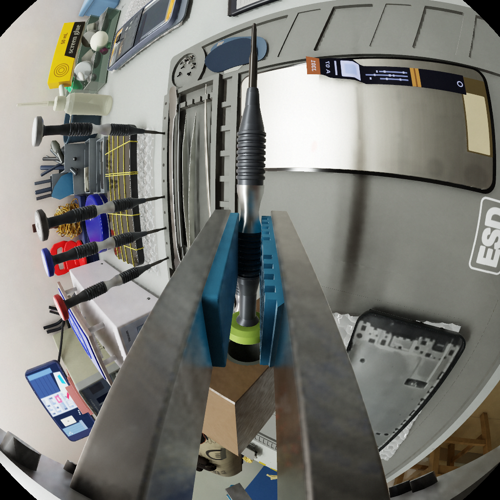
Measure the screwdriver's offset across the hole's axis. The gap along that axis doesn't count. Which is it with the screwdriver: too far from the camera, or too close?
Too close to the camera, 8.7 mm.
